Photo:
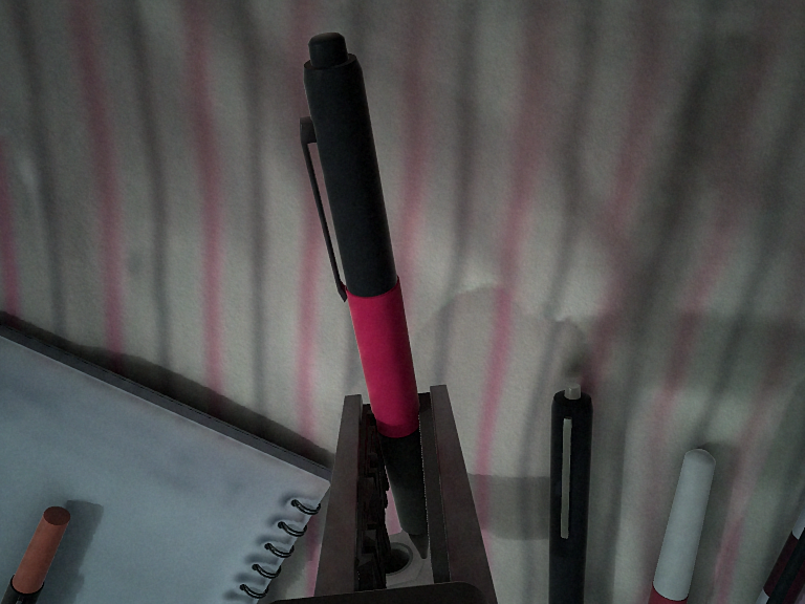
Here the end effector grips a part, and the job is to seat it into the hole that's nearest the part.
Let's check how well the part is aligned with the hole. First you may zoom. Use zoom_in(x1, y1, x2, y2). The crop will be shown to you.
zoom_in(330, 394, 540, 604)
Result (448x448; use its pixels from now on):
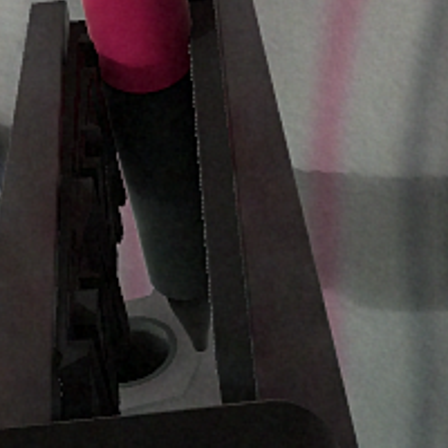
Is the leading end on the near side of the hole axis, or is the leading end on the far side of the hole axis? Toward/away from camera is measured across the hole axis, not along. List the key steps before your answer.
Leading end at (200, 344), hole at (128, 351)
Gap along the axis ≈ 0.7 mm
Pushed straight in, it lands at (201, 349)
Its miss has a component of 15.2 px to the near side
Scale that way ≈ 5.37 px/mm
Offset = 15.2 / 5.37 = 2.8 mm
Answer: Near side
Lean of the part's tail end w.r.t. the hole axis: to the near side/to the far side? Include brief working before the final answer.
If it were straight, the part would be seen about 50° from end-on
It's seen about 34° from end-on
Its tail end leans 50 - 34 = 16° to the near side, so its leading end points to the far side
Answer: Near side
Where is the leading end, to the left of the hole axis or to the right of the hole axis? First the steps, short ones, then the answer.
Leading end at (200, 344), hole at (128, 351)
Gap along the axis ≈ 0.7 mm
Pushed straight in, it lands at (201, 349)
Its miss has a component of 72.5 px right
Scale that way ≈ 7.79 px/mm
Offset = 72.5 / 7.79 = 9.3 mm
Answer: Right
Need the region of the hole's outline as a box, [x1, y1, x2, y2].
[85, 321, 170, 383]
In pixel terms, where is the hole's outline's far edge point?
(122, 322)
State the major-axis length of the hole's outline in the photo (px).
86 px
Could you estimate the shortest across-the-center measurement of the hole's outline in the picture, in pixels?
59 px
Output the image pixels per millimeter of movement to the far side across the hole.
5.3
